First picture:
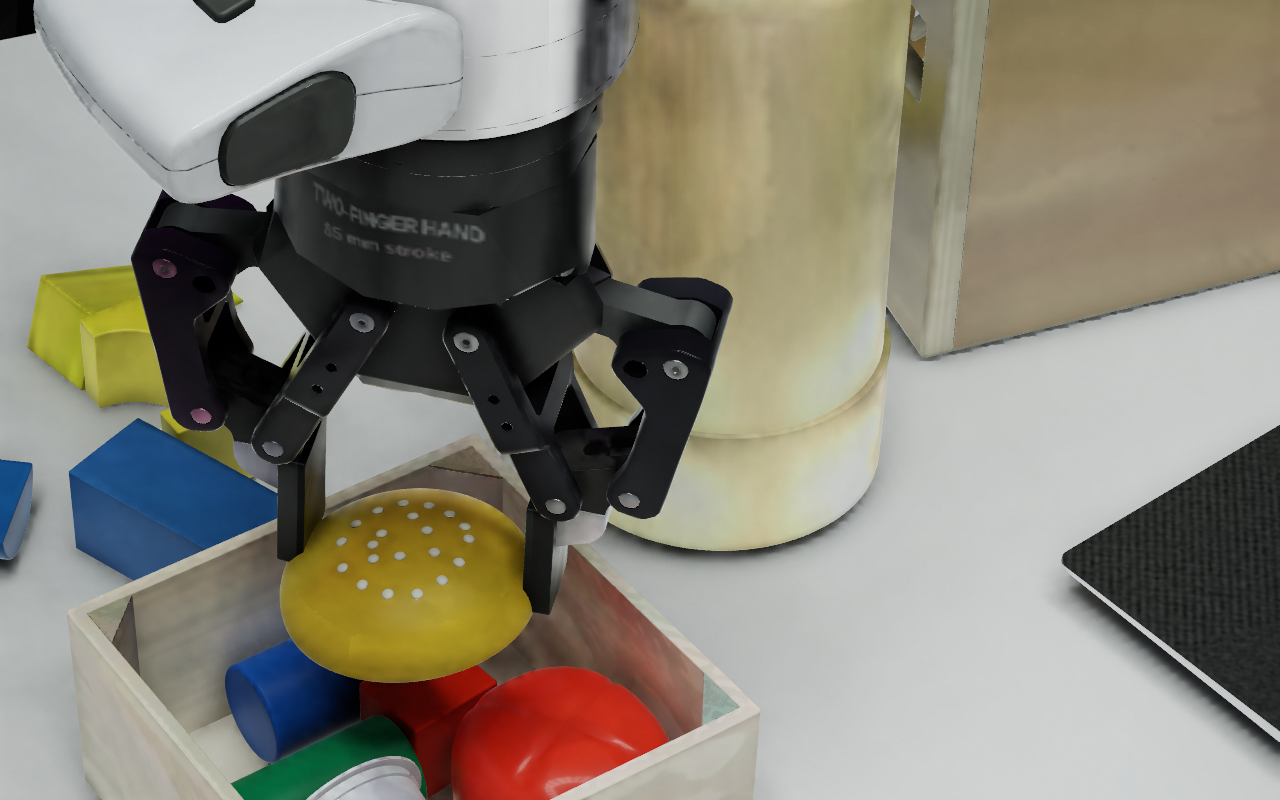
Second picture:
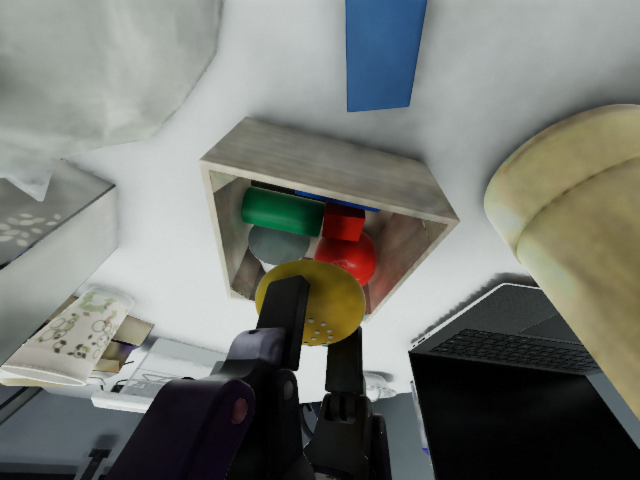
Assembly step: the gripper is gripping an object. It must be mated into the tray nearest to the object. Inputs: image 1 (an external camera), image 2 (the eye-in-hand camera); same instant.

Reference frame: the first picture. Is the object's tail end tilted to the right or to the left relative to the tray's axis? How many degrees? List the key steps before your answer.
Leading end at (411, 604)
20 mm back along its center line: (403, 542)
If it were straight, that would be at (410, 547)
The difference has a component of 7.5 px to the left
At about 3.99 px/mm, that's 7.5 / 3.99 = 1.9 mm
Its tail end leans asin(1.9 / 20) = 5° that way, so its leading end points to the right
Final answer: 5° left

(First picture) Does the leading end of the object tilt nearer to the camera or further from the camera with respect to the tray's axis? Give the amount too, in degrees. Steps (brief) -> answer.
Leading end at (411, 604)
20 mm back along its center line: (403, 542)
If it were straight, that would be at (410, 547)
The difference has a component of 6.0 px further from the camera
At about 2.72 px/mm, that's 6.0 / 2.72 = 2.2 mm
Its tail end leans asin(2.2 / 20) = 6° that way, so its leading end points nearer to the camera
Final answer: 6° nearer

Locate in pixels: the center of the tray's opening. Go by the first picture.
(409, 660)

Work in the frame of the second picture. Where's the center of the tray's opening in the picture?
(313, 270)

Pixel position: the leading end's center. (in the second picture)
(311, 296)

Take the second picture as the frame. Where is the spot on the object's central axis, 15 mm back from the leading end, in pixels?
(308, 318)

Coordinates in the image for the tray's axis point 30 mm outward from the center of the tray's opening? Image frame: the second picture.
(308, 311)

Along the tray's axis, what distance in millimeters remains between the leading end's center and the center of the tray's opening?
19.8 mm

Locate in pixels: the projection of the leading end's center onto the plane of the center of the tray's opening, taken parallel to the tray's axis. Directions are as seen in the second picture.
(314, 270)

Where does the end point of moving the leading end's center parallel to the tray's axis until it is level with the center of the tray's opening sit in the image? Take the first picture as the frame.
(412, 659)
